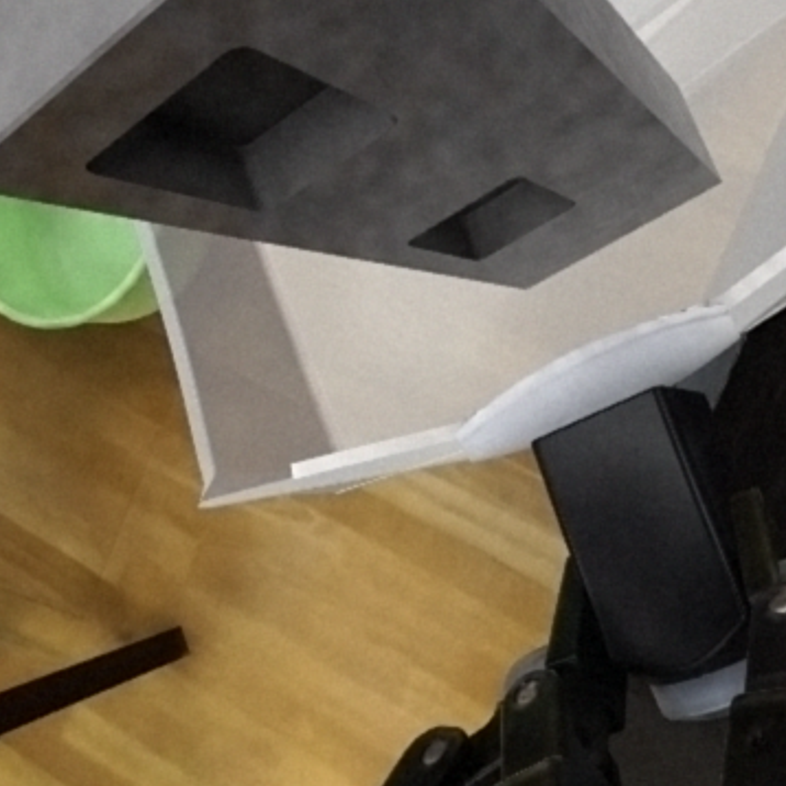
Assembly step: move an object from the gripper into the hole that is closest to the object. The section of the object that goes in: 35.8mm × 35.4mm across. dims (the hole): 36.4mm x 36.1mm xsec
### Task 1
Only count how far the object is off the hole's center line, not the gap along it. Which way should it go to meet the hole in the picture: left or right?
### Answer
Left
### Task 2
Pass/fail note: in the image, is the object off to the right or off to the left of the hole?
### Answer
Off to the right
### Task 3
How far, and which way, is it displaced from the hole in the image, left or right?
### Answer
11 mm right
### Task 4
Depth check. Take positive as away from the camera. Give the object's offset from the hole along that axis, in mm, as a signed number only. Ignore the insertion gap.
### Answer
-13
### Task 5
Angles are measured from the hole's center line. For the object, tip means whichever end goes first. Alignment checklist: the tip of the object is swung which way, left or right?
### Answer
right
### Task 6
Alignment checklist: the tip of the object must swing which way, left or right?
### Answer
left
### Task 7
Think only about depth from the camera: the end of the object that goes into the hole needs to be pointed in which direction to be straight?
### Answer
Toward the camera
